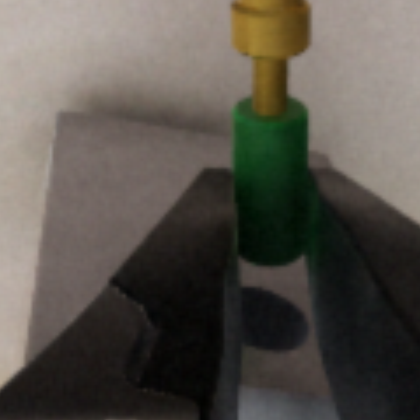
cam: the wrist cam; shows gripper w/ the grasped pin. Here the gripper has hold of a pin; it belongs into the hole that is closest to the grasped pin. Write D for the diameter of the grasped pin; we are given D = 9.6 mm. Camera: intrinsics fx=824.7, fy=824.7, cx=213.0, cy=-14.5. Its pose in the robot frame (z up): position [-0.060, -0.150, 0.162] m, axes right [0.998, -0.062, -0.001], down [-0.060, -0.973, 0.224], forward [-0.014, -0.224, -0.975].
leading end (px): (269, 247)
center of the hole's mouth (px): (260, 316)
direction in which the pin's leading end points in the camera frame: [0.02, 0.96, 0.28]
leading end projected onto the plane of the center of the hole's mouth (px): (248, 324)
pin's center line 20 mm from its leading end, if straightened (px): (308, 107)
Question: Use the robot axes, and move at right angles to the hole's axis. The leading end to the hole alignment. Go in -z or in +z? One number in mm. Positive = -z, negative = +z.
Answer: 2.2
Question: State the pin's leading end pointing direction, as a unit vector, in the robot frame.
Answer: [-0.05, -1.00, -0.06]
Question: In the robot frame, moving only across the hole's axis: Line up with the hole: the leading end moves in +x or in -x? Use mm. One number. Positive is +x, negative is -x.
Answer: 1.7
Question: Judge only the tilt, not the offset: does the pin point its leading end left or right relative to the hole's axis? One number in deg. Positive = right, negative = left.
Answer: 13.0
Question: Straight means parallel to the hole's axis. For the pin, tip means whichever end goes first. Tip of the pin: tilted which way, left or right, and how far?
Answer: 13.0° to the right
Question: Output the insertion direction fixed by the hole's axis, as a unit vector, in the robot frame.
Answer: [-0.29, -0.96, 0.00]
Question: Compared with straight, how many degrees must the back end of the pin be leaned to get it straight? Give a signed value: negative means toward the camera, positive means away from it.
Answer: +6.3°
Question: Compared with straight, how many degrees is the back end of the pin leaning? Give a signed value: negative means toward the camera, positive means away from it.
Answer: -6.3°
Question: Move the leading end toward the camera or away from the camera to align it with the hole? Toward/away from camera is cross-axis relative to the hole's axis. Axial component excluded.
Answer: away
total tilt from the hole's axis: 14.5 deg
